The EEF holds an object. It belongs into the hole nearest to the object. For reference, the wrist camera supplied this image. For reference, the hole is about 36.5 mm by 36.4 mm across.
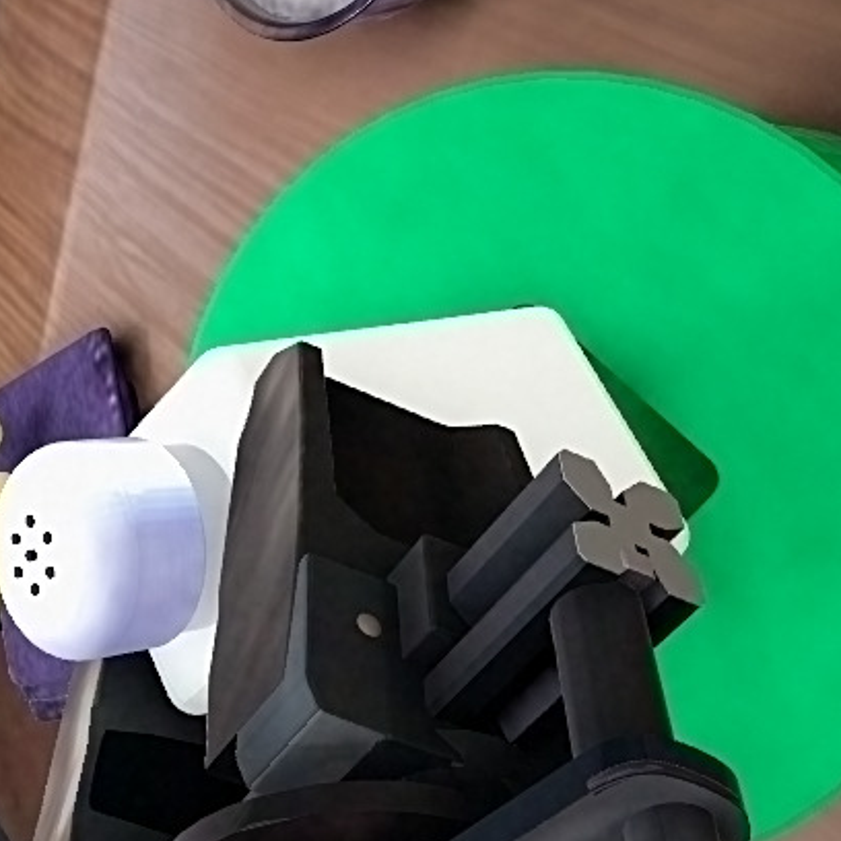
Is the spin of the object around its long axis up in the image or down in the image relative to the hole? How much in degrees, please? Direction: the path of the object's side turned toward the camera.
Down, 11°

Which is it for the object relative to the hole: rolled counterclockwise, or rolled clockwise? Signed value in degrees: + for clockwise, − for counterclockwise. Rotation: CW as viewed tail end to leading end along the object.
+11

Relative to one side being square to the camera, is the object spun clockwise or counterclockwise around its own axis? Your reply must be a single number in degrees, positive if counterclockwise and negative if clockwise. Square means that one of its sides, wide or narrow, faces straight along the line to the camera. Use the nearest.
+27

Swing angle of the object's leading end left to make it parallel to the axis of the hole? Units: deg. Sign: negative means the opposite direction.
+25

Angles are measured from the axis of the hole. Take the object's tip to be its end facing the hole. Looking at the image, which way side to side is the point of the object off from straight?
Right

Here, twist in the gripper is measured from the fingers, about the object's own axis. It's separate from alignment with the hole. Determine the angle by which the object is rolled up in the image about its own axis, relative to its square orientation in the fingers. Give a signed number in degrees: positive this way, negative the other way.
-7

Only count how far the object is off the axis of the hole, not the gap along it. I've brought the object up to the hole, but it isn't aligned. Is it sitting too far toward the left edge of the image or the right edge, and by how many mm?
The right edge, 3.6 mm

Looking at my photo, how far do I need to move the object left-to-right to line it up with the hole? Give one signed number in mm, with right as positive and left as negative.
-3.6 mm

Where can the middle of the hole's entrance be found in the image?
(534, 480)

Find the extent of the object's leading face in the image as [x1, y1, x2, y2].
[396, 300, 705, 677]

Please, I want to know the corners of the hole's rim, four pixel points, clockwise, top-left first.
(524, 293), (729, 476), (544, 665), (358, 483)

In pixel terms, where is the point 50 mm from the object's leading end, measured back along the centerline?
(237, 529)

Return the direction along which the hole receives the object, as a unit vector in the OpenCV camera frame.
[0.40, -0.06, 0.91]

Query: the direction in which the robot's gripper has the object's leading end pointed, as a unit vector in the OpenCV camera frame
[0.75, -0.04, 0.66]

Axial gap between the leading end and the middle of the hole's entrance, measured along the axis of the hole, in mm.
Can't tell exactly when looking along the axis: probably 4 to 26 mm. A side view would help.

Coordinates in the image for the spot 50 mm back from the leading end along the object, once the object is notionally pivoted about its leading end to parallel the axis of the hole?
(417, 550)

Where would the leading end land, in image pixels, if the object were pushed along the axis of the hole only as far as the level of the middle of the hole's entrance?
(560, 480)
